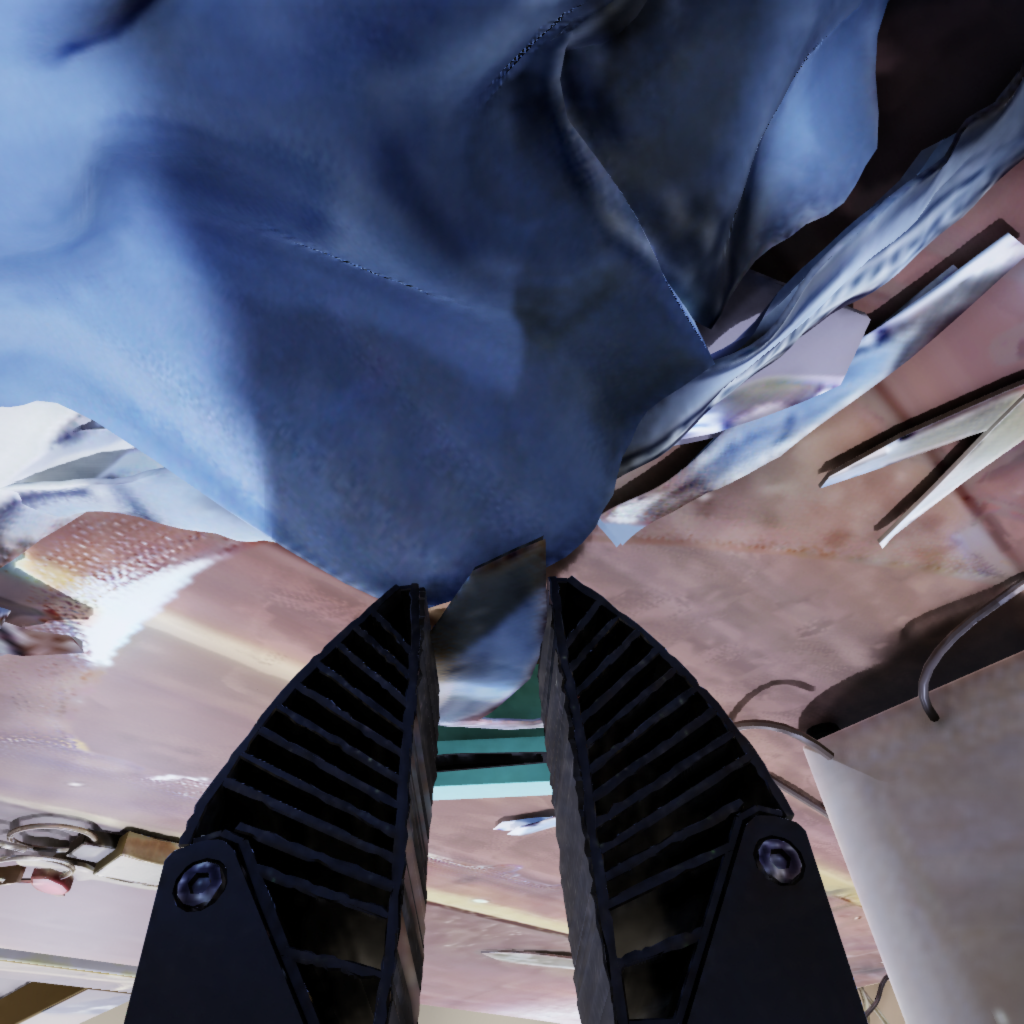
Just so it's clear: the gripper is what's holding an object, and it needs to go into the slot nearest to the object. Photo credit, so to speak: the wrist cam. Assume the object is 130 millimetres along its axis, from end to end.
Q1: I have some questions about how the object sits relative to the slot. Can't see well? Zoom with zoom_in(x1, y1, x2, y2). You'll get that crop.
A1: zoom_in(410, 490, 770, 850)
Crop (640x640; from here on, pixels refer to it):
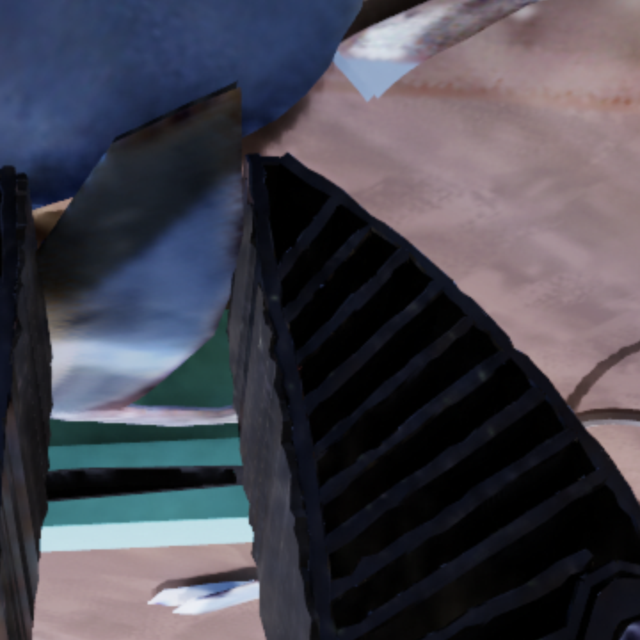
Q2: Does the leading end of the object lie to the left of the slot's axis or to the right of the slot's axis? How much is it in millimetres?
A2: 14 mm right
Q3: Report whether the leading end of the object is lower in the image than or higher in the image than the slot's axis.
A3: Higher
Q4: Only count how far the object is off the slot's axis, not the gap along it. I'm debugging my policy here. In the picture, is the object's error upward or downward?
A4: Upward
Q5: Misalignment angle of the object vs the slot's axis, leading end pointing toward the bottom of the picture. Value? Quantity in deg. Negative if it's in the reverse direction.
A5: -1
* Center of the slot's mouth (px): [105, 481]
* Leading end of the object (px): [192, 421]
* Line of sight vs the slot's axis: 10 deg
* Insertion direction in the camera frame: [0.03, 0.47, 0.88]
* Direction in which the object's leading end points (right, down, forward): [0.01, 0.44, 0.90]
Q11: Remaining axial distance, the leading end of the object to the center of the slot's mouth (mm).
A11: Unclear when looking along the axis: about 0 to 7 mm. A side view would help.
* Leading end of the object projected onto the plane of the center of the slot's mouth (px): [192, 423]
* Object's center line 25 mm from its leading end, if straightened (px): [189, 386]
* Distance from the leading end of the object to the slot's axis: 17 mm
